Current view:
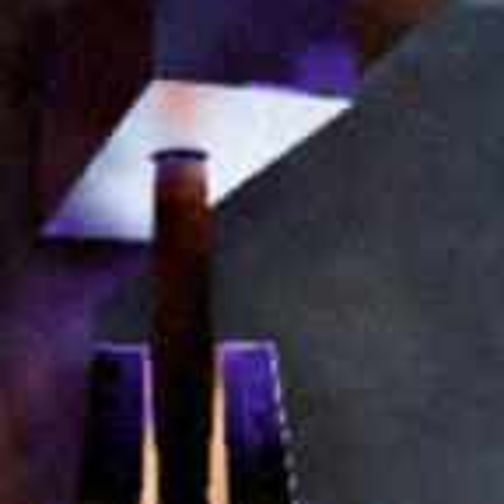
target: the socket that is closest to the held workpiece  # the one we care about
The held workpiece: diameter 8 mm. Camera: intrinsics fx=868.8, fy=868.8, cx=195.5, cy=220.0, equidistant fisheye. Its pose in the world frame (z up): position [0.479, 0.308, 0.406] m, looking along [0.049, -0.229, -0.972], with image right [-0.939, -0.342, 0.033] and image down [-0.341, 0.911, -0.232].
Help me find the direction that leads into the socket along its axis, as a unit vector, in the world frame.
[0.37, -0.93, 0.00]
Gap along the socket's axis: 2 mm
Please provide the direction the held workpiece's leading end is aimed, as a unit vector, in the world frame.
[0.35, -0.93, -0.09]
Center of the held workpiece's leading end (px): (180, 167)
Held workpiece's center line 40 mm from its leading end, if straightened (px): (186, 455)
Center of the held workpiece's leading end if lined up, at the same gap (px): (179, 171)
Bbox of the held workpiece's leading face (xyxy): [154, 157, 207, 177]
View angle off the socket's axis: 72 degrees
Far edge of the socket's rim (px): (179, 166)
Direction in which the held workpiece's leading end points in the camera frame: [-0.01, -0.95, 0.32]
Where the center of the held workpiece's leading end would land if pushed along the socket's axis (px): (180, 152)
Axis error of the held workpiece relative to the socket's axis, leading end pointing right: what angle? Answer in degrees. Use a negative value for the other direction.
1
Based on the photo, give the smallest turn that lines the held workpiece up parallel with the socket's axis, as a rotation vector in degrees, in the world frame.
[-5, -2, 1]
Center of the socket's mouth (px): (179, 157)
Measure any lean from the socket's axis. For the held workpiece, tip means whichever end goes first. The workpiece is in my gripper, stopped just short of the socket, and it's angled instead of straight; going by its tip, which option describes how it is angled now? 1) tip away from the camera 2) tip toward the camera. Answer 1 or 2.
1
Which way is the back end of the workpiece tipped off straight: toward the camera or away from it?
The back end is tipped toward the camera.
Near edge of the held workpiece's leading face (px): (180, 157)
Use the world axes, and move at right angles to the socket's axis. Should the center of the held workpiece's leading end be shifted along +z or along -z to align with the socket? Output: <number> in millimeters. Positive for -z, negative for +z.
2
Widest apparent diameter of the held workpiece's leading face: 54 px
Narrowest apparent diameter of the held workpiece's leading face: 20 px
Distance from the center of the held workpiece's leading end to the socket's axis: 2 mm
